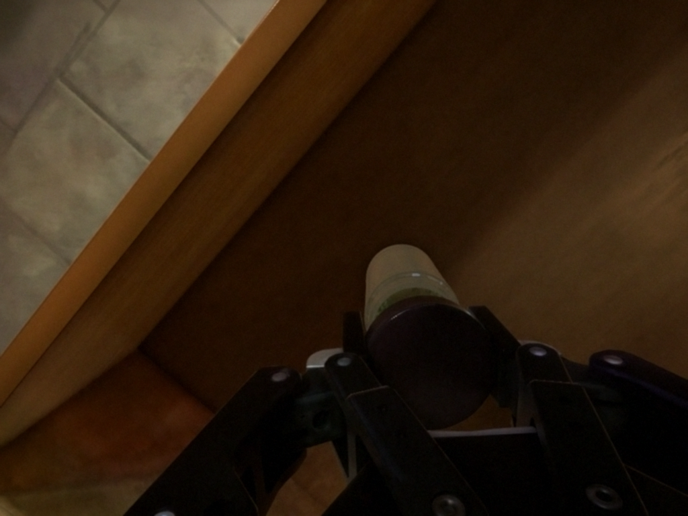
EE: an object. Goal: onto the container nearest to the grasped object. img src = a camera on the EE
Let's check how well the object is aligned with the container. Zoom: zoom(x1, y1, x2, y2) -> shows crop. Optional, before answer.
zoom(290, 220, 490, 420)
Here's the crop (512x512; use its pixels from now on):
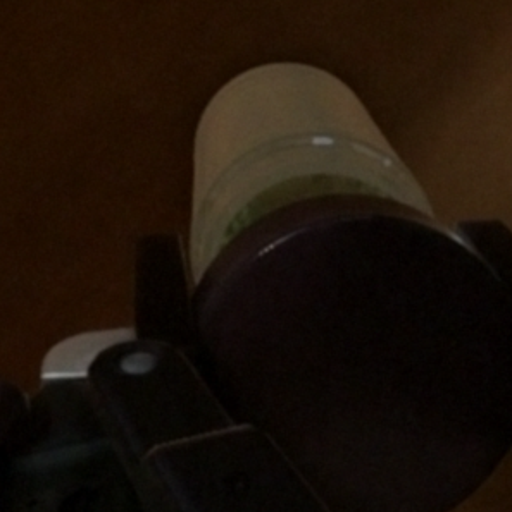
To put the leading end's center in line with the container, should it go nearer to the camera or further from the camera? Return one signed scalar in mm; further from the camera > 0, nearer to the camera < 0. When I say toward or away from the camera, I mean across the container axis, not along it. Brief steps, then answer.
Leading end at (341, 347), container at (321, 278)
Gap along the axis ≈ 22.3 mm
Pushed straight on, it lands at (325, 289)
Its miss has a component of 11.8 px further from the camera
Scale that way ≈ 6.0 px/mm
Offset = 11.8 / 6.0 = 2.0 mm
=> -2.0
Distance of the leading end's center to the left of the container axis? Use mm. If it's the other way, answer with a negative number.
-0.2
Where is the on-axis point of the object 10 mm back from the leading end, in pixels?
(356, 376)
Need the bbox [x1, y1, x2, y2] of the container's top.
[198, 159, 445, 391]
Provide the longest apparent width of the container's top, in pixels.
247 px
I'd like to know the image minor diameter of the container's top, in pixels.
227 px
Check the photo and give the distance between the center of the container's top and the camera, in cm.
17.5 cm
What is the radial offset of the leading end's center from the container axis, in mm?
2.0 mm
